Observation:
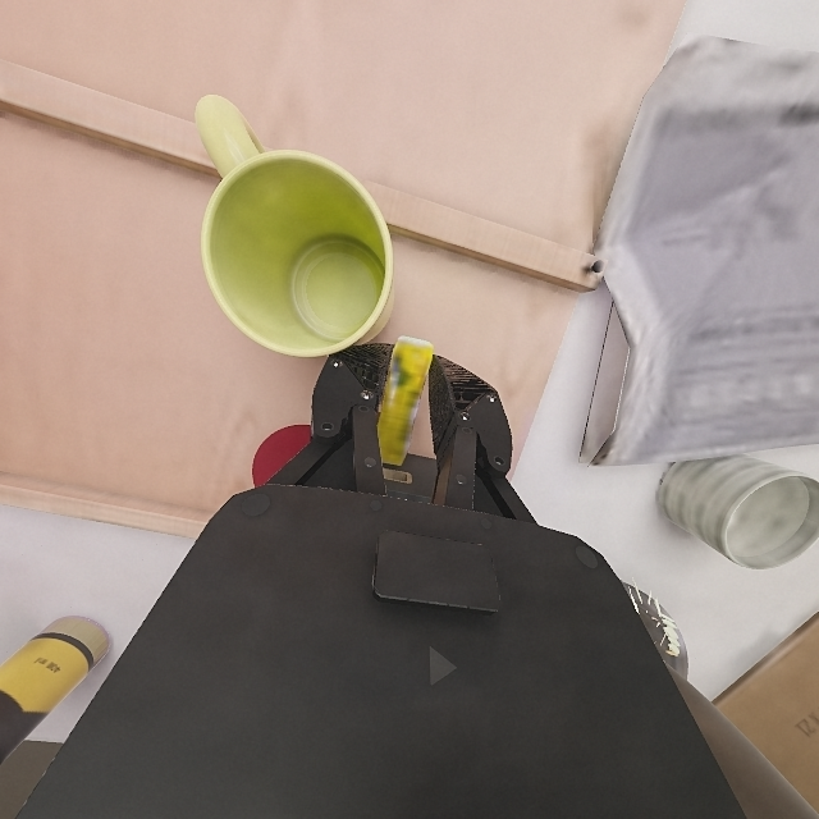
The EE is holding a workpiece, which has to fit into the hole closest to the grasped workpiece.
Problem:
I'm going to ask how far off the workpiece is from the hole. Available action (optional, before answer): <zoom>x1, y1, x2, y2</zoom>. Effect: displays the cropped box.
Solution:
<zoom>270, 320, 470, 520</zoom>
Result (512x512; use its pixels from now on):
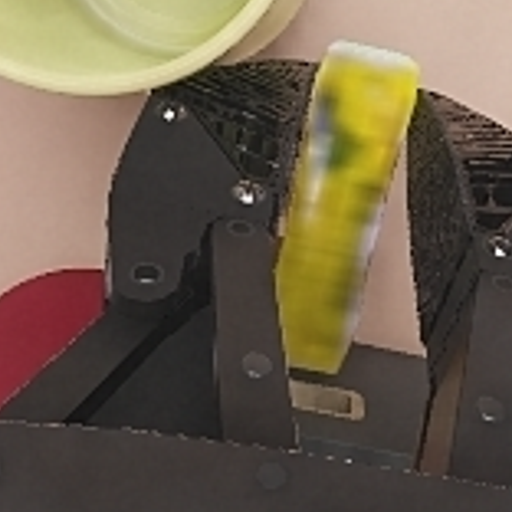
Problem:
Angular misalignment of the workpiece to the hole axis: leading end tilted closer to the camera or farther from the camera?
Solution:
farther
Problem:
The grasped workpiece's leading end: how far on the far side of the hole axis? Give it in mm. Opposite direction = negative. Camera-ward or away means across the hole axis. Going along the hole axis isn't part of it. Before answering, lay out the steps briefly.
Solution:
Leading end at (300, 360), hole at (299, 394)
Gap along the axis ≈ 3.4 mm
Pushed straight in, it lands at (298, 371)
Its miss has a component of 22.0 px farther from the camera
Scale that way ≈ 1.58 px/mm
Offset = 22.0 / 1.58 = 13.9 mm
=> 13.9
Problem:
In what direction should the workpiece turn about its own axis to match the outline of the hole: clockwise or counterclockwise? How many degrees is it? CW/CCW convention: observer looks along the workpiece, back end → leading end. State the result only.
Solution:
1° clockwise
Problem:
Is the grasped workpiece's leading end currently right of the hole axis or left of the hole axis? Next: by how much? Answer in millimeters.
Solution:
1.7 mm left
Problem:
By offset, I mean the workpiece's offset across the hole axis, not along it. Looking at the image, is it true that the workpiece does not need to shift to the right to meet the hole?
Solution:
No
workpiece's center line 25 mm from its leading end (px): (317, 290)
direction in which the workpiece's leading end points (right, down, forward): [-0.22, 0.85, 0.47]
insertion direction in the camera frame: [-0.23, 0.95, 0.23]
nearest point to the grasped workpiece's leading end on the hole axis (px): (302, 383)
